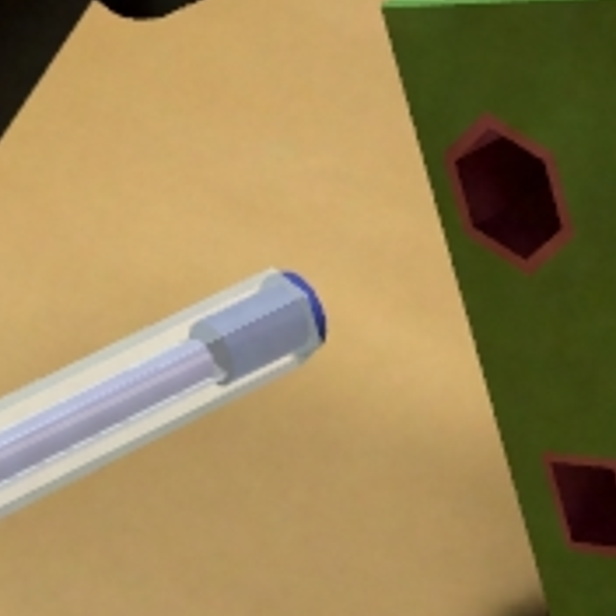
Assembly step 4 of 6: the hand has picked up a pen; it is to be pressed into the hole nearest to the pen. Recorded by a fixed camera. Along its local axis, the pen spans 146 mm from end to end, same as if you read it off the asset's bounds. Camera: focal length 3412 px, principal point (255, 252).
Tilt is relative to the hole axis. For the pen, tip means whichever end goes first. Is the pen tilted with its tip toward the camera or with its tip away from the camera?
It's tilted 4° with its tip toward the camera.

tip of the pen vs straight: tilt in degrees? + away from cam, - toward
-4°

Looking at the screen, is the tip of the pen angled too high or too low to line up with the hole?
Too low

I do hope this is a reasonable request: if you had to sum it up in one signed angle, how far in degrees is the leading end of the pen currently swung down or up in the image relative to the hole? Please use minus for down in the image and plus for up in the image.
-2°

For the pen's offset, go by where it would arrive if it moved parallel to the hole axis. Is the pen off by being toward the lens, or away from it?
Away from the lens, 2.3 mm.

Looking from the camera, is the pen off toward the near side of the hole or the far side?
Far side

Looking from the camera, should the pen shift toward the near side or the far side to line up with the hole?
Near side
